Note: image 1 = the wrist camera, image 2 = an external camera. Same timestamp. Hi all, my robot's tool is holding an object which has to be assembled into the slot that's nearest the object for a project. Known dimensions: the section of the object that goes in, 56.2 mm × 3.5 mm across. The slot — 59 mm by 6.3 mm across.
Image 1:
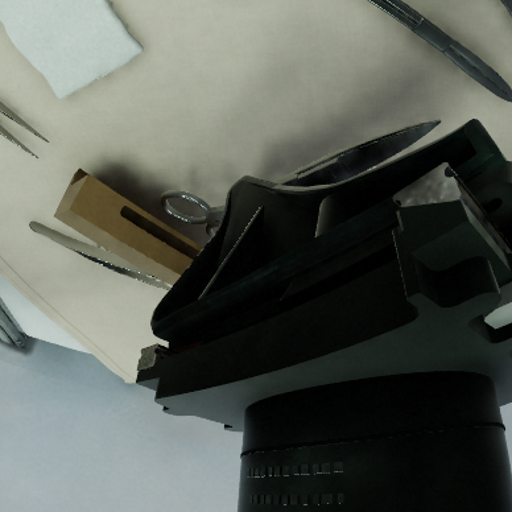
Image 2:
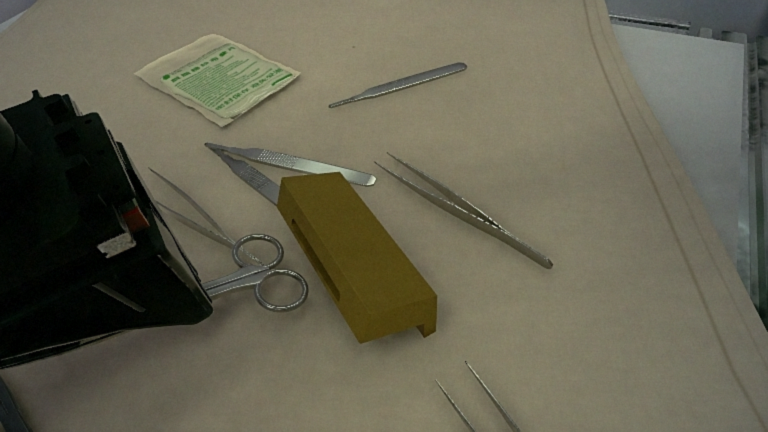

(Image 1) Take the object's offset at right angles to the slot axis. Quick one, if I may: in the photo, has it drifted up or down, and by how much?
Up, 3.7 mm
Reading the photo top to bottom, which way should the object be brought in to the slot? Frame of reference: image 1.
Toward the bottom
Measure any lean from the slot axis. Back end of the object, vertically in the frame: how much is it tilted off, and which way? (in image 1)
8°, up
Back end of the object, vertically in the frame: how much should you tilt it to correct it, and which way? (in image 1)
8°, down
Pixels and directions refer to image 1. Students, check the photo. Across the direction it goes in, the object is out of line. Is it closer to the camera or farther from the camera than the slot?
Farther
